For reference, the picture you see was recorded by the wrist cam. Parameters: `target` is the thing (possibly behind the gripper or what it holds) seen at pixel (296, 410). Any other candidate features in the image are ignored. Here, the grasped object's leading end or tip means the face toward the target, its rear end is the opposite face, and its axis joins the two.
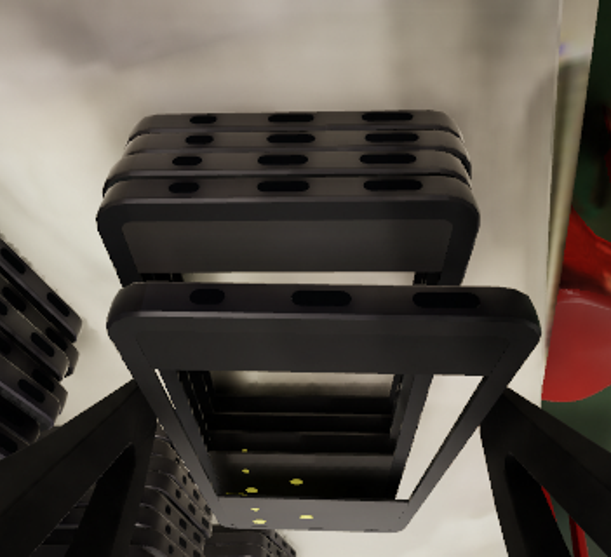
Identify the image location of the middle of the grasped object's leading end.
(314, 446)

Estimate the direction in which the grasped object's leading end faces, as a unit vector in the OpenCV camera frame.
[0.03, -0.80, 0.60]

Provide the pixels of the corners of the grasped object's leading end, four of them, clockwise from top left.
(102, 278), (547, 284), (401, 515), (222, 510)

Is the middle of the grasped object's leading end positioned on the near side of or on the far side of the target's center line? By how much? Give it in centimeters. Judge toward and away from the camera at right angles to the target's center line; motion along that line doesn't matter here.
0.45 cm to the far side

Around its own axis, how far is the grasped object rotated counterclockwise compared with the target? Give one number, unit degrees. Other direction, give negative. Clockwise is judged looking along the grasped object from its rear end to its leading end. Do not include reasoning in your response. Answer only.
-1

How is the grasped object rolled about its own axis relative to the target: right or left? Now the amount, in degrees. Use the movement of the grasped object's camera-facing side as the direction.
1° right

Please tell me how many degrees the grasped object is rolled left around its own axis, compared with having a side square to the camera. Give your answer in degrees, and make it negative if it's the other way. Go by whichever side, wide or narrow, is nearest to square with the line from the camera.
-1

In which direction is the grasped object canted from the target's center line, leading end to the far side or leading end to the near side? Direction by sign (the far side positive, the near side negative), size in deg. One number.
-5

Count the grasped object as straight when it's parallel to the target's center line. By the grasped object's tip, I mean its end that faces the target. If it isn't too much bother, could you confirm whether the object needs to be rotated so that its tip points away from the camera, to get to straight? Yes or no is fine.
Yes

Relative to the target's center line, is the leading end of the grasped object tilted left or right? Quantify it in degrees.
0°

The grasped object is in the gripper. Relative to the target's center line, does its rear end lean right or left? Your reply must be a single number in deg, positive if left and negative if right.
0

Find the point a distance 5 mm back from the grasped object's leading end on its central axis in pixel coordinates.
(313, 463)

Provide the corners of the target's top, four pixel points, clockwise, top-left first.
(80, 200), (492, 195), (394, 506), (213, 502)
